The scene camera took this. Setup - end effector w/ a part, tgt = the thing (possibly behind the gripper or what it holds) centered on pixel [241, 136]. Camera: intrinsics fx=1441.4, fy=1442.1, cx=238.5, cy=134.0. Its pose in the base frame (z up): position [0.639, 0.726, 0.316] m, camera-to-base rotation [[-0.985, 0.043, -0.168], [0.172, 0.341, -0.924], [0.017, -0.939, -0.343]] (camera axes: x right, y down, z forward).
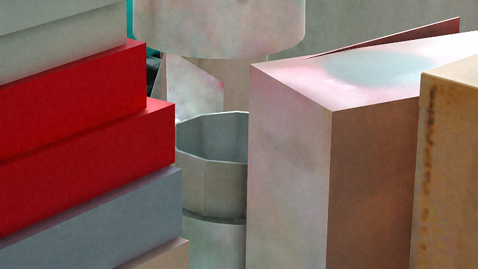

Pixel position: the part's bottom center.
(218, 31)

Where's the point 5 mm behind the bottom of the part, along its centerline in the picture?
(218, 17)

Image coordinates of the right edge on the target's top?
(318, 137)

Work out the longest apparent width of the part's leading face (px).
172

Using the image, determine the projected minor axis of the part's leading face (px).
53

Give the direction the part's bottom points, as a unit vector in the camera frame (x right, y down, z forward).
[-0.01, 0.93, 0.37]

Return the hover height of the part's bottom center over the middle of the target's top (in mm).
34.8

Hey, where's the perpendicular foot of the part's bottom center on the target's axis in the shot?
(243, 42)

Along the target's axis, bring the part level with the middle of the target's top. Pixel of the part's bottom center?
(217, 123)

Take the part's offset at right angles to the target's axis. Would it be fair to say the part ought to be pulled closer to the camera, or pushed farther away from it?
pulled

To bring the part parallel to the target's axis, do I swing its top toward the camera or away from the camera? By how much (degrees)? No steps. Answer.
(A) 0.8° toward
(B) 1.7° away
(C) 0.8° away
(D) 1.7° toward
B

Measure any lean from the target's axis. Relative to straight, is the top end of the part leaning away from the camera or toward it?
It leans 1.7 degrees toward the camera.

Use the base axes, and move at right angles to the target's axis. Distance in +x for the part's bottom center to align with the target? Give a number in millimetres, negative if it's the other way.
-6.2

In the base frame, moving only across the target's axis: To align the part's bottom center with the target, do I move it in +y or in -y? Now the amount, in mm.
14.9 mm +y

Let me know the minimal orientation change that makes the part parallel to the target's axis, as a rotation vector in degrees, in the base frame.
[2, -1, 0]

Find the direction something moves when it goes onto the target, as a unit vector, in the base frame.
[0.00, 0.00, -1.00]

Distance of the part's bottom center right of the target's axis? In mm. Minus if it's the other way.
-8.6
